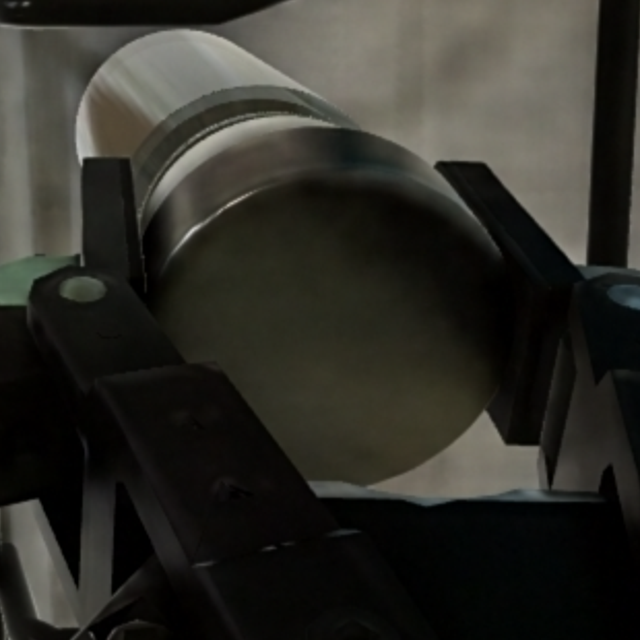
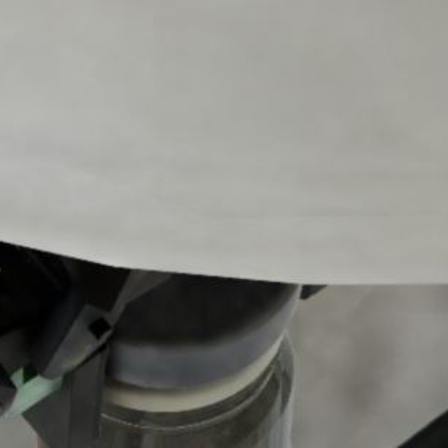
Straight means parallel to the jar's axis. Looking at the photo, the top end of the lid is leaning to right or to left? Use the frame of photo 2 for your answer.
right

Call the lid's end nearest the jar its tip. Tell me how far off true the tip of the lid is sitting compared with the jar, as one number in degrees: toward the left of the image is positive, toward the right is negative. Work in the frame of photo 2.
4°

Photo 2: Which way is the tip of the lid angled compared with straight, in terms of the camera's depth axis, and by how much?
Away from the camera, 9°

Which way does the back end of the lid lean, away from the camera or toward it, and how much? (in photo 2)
Toward the camera, 9 degrees.

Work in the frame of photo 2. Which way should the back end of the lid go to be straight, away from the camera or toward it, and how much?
Away from the camera, 9 degrees.
